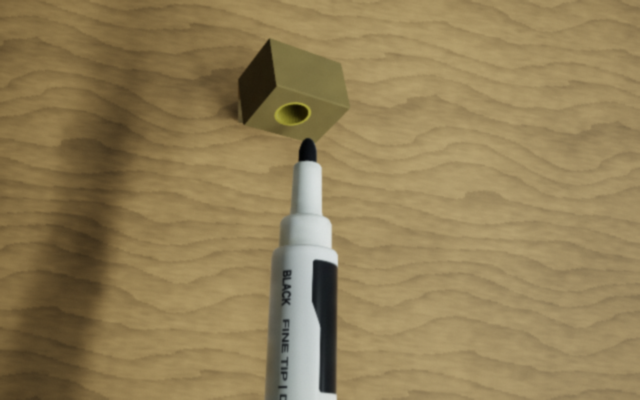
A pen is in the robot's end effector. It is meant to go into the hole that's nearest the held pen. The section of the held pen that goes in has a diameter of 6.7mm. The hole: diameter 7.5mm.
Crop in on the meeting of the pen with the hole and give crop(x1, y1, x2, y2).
crop(220, 60, 420, 260)
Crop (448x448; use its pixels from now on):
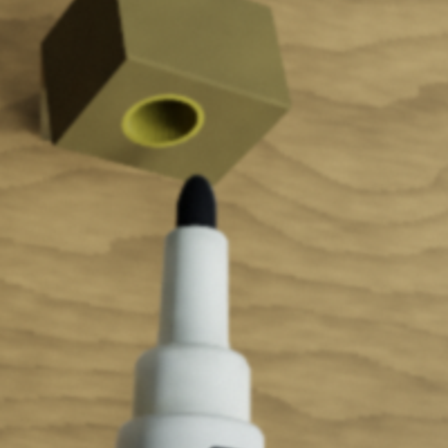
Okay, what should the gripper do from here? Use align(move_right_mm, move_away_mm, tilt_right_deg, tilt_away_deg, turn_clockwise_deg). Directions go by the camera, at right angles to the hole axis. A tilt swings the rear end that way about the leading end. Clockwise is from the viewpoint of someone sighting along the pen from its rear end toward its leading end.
align(-2.7, -0.7, 10, -10, 0)
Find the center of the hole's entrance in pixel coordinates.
(163, 121)
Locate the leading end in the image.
(197, 175)
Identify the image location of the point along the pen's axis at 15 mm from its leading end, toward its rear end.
(193, 310)
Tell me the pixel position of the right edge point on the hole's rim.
(198, 115)
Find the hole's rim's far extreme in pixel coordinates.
(166, 142)
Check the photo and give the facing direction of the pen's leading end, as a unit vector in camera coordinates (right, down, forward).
[0.02, -0.94, 0.34]
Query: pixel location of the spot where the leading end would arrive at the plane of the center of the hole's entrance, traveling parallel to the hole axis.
(188, 121)
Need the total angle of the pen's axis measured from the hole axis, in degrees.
14
